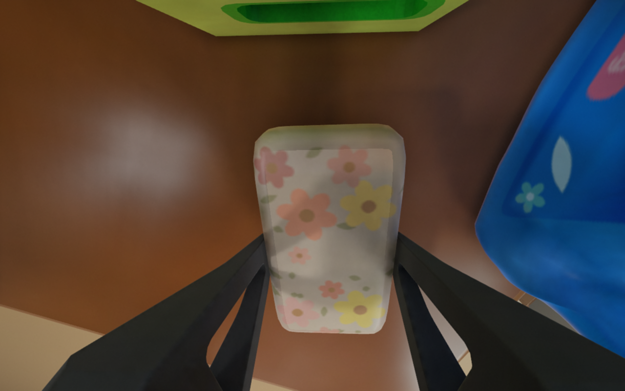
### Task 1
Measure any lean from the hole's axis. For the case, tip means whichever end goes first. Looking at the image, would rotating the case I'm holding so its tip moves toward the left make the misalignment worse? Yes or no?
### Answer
Yes
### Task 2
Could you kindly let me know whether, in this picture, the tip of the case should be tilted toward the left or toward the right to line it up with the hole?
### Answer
The tip should be tilted toward the right.
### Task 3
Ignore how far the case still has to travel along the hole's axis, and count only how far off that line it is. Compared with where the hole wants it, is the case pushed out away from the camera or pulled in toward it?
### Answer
Pulled in
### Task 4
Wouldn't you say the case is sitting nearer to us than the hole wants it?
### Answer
Yes
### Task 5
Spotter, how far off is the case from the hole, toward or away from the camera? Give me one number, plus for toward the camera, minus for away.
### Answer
+5 mm
